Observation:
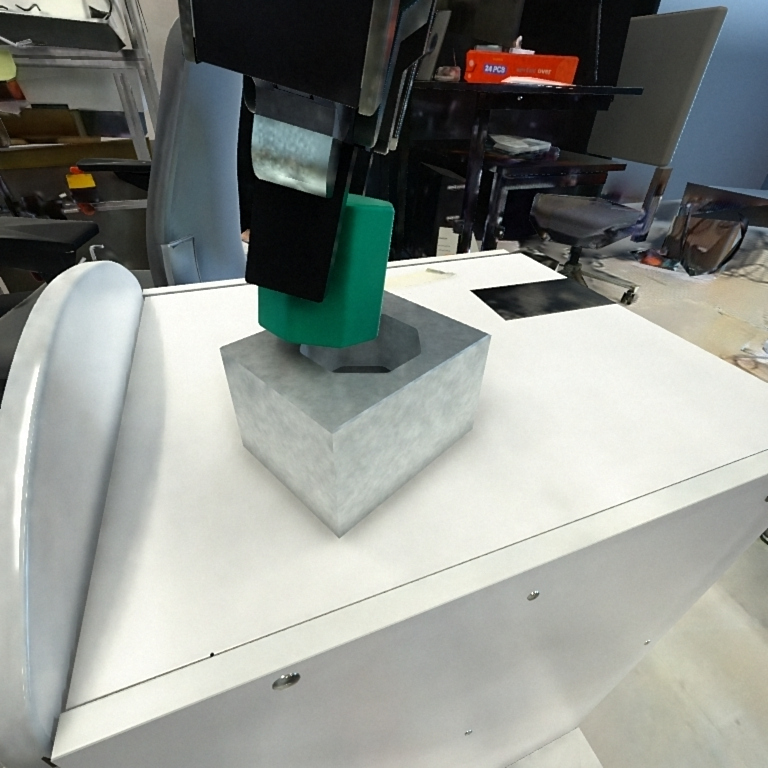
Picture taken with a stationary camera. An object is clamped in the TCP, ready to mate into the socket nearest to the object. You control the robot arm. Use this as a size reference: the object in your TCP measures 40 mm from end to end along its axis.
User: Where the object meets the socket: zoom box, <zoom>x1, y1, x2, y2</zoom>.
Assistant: <zoom>70, 220, 460, 610</zoom>
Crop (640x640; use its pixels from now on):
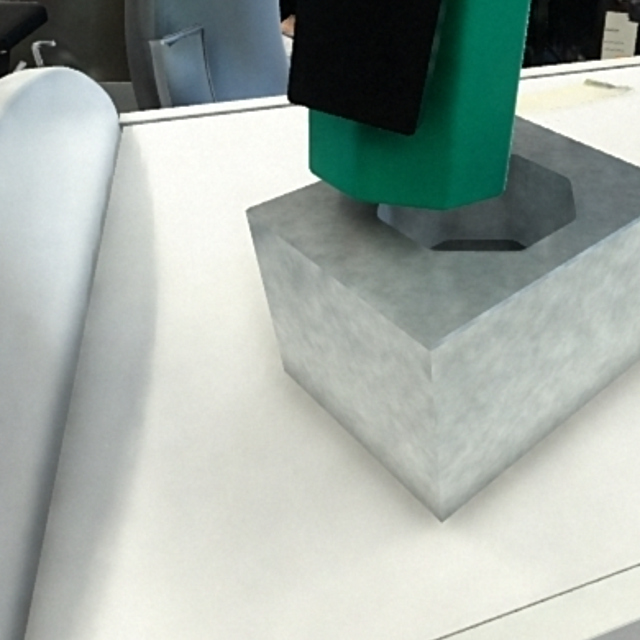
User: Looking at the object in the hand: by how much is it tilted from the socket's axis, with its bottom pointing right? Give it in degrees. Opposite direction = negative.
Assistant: -7
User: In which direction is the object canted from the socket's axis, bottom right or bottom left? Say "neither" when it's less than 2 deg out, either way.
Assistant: left
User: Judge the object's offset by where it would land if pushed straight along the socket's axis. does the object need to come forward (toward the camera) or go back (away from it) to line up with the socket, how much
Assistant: forward, 2 mm
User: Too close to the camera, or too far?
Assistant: Too far.
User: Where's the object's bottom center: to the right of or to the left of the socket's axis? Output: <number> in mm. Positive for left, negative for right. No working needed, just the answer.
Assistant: 14
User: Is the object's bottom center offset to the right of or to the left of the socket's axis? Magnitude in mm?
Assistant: 14 mm left
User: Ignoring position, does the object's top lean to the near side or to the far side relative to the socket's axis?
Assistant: far side
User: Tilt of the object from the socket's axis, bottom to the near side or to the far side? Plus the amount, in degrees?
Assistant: 7 deg to the near side
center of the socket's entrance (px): x=477, y=196
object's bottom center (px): x=410, y=172
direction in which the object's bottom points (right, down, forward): [-0.13, 0.88, 0.47]
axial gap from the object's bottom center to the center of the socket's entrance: 5 mm
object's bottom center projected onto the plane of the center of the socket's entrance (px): x=412, y=194
